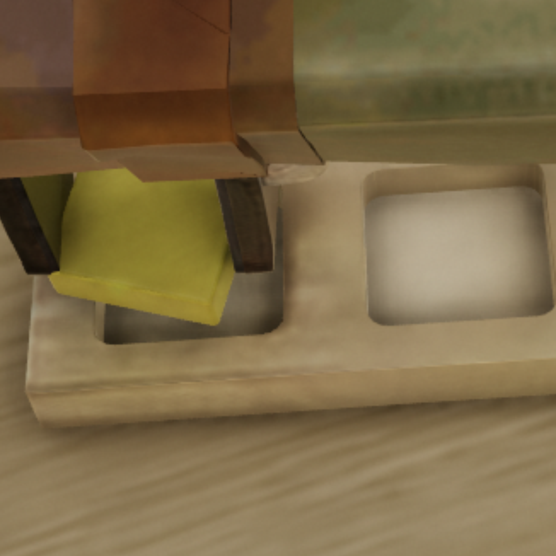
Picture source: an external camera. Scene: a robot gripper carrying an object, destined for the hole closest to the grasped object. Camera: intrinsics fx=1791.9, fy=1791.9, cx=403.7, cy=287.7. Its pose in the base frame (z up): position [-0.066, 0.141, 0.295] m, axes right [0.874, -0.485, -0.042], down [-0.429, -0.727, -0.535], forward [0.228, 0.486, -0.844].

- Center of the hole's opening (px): (189, 258)
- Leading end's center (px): (159, 240)
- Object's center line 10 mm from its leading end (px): (150, 217)
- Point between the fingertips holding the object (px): (155, 233)
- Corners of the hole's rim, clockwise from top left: (100, 186), (282, 174), (284, 333), (92, 346)
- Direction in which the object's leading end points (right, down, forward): [0.05, 0.40, 0.91]
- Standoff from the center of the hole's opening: 6 mm
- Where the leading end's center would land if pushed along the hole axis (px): (164, 257)

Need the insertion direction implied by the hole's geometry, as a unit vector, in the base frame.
[0.00, 0.00, -1.00]

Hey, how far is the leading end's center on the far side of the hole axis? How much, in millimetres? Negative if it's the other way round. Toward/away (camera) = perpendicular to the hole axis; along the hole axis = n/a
2

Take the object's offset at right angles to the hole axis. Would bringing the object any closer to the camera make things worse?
No

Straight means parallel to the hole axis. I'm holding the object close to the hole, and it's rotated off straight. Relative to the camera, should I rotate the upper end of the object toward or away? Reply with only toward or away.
away

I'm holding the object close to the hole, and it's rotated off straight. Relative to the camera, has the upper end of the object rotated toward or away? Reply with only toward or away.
toward

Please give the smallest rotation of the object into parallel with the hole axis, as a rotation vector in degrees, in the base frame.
[-7, 5, 0]

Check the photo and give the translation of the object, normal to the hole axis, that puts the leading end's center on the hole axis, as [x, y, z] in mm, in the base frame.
[4.1, -2.6, 0.0]

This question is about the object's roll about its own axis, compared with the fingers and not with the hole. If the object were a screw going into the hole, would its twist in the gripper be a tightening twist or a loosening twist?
It would be a tightening twist of 14 degrees.

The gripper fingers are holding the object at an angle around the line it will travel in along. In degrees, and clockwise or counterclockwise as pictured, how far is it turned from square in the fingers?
14 degrees, clockwise

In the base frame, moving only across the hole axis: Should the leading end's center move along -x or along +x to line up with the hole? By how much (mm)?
+x, 4 mm

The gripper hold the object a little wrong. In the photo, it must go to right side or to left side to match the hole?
Right side

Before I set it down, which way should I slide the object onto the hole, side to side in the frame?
Right

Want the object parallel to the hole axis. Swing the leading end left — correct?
Yes

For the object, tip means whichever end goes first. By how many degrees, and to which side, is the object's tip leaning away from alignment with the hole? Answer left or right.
3 degrees, right

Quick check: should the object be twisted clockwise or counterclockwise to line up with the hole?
counterclockwise

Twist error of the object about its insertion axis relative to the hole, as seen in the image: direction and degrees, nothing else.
clockwise 17°
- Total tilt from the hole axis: 9°
